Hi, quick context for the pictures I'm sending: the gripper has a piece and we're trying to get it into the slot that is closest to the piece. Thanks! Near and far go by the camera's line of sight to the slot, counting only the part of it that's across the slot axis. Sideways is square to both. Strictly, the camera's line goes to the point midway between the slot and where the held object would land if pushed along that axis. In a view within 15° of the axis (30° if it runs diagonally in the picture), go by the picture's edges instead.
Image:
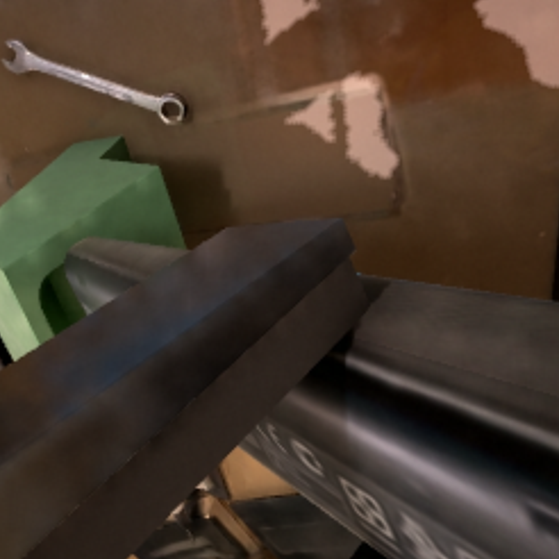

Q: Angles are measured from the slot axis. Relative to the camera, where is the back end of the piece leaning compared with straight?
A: Toward the camera
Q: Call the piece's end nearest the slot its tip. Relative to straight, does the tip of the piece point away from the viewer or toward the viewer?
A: away
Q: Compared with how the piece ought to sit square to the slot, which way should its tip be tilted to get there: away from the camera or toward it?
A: Toward it
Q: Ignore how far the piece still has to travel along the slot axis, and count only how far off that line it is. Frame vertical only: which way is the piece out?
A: Toward the top
